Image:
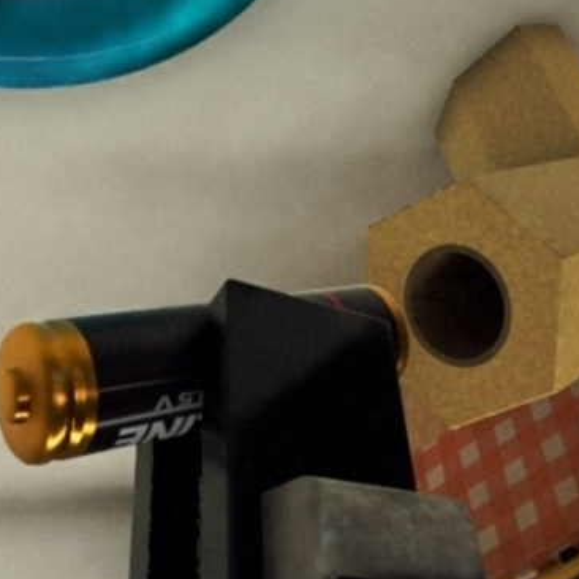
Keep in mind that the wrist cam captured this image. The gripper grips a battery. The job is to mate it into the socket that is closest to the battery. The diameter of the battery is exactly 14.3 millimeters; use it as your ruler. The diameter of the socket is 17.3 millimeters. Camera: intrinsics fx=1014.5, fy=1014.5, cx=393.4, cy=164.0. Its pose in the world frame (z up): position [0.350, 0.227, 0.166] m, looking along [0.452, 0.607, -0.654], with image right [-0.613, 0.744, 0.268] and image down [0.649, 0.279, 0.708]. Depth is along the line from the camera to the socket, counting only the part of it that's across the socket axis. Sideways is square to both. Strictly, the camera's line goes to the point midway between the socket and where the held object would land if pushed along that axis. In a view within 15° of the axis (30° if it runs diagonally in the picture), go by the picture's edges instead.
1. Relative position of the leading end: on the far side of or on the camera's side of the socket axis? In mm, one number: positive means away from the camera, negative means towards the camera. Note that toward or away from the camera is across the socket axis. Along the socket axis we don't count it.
-3.9
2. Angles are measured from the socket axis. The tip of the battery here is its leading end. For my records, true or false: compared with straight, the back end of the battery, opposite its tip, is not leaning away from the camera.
False
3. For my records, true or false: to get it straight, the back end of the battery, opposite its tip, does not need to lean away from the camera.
True
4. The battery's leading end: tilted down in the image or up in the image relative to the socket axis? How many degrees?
down, 9°
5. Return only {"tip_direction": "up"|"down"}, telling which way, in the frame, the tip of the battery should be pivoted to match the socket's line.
{"tip_direction": "up"}
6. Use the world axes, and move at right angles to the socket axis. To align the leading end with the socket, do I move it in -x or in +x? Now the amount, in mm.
+x, 3.7 mm
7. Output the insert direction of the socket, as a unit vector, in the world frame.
[0.00, 0.89, -0.46]
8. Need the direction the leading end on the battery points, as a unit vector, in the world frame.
[-0.12, 0.96, -0.26]
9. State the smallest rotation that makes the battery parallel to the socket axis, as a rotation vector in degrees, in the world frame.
[-12, -3, -6]
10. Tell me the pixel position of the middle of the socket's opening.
(456, 305)
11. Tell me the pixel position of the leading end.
(375, 337)
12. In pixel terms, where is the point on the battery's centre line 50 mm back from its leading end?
(6, 398)
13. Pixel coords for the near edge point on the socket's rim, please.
(500, 288)
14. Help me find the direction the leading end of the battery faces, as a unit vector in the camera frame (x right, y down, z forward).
[0.72, 0.00, 0.70]
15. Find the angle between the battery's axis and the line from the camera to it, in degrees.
48°
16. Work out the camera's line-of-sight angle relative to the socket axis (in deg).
32°
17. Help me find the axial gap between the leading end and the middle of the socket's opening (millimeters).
28.2 mm
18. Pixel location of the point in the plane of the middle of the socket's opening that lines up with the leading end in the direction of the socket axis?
(475, 298)
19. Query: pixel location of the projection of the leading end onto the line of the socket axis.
(354, 345)
